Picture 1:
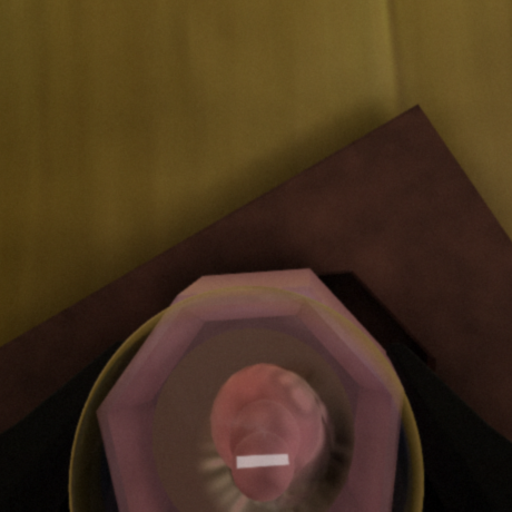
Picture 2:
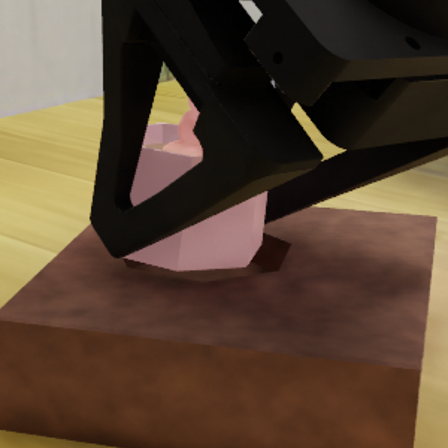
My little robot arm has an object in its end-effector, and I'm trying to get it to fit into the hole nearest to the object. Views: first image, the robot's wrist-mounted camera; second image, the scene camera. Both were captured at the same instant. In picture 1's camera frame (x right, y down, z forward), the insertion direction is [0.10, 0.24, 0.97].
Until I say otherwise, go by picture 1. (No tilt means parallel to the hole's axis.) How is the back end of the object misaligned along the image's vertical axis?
Tilted down

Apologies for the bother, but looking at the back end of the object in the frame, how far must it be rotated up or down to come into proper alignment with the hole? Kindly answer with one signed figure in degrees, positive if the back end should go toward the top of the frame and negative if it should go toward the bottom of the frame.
+2°

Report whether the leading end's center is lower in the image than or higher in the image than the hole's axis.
higher
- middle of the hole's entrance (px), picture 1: (304, 400)
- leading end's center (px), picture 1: (263, 388)
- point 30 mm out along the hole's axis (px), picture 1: (295, 429)
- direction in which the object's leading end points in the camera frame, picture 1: [0.02, 0.20, 0.98]
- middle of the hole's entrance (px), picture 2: (202, 248)
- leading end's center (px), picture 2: (178, 245)
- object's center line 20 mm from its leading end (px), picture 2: (185, 177)
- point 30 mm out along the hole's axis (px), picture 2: (204, 149)
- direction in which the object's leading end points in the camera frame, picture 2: [-0.07, 0.95, 0.31]
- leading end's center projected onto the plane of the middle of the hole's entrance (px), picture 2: (178, 253)
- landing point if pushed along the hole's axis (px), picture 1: (265, 387)

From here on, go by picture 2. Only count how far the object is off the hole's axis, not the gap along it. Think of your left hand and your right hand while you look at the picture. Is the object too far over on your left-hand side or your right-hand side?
It's too far over on the left-hand side.

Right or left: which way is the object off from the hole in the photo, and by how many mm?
Left, 6.9 mm
